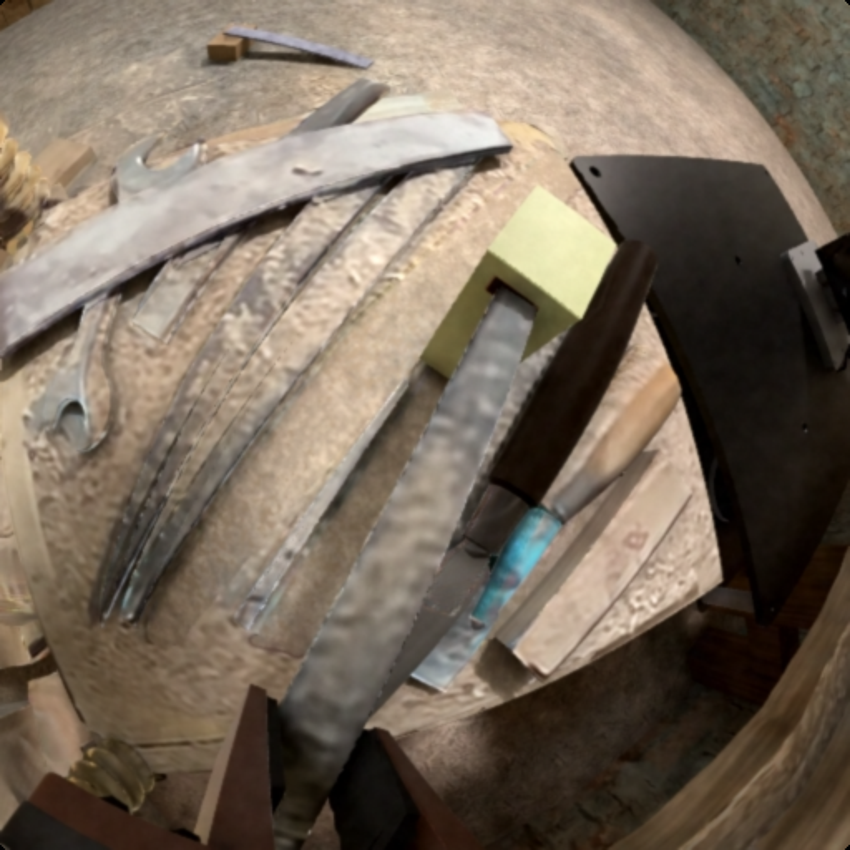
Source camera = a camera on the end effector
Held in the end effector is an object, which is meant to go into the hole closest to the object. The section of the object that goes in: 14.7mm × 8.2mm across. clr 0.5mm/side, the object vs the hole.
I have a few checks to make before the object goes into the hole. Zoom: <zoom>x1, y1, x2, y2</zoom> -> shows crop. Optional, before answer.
<zoom>400, 220, 580, 400</zoom>
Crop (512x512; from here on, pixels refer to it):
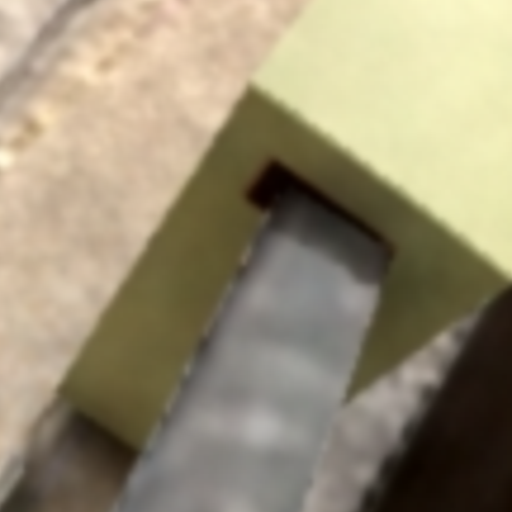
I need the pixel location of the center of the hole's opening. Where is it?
[317, 220]
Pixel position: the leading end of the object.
[328, 231]
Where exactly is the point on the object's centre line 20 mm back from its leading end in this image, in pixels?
[266, 376]
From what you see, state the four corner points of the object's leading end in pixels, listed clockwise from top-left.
[286, 181], [398, 242], [367, 278], [261, 220]
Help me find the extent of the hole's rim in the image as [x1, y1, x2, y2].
[243, 157, 394, 280]
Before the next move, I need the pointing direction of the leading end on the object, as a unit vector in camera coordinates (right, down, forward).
[0.41, -0.86, 0.31]
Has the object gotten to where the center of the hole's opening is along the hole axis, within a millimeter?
Yes
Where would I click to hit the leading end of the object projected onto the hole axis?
[315, 224]
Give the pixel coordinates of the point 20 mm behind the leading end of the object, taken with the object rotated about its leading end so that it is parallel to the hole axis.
[242, 367]
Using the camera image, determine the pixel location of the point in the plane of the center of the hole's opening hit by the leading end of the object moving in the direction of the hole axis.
[330, 227]
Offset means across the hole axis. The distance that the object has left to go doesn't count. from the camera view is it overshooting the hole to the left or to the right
to the right
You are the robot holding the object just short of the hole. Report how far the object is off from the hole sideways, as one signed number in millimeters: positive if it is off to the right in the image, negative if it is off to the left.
+1.6 mm
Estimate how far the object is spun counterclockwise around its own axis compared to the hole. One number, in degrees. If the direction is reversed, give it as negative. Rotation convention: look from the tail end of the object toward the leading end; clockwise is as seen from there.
+4
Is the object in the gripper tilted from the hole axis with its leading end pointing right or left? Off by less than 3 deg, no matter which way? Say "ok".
Left
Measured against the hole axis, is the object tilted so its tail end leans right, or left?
Right
